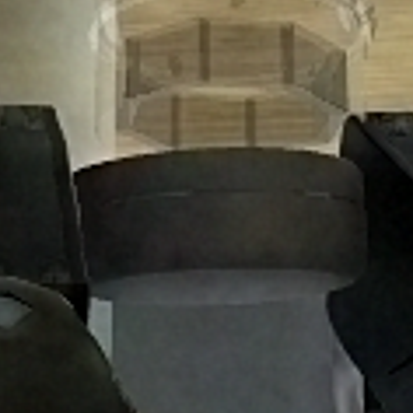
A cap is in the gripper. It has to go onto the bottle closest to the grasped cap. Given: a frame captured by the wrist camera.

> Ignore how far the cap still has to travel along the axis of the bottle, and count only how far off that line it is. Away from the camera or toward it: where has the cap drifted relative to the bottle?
Toward it
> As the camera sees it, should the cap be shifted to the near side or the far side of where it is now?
the far side
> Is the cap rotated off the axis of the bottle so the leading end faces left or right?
Left
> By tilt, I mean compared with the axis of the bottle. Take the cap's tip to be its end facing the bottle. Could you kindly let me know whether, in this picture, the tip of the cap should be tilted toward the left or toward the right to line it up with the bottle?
The tip should be tilted toward the right.
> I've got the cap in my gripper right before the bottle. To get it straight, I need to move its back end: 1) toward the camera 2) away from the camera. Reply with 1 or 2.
1
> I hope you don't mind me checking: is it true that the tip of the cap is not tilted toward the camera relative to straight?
No
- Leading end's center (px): x=207, y=178
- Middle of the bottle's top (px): x=228, y=122
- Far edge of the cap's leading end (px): x=207, y=205
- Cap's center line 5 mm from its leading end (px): x=211, y=235
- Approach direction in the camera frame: [0.07, -0.91, 0.42]
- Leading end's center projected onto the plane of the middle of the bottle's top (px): x=206, y=113
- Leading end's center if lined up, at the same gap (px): x=229, y=186
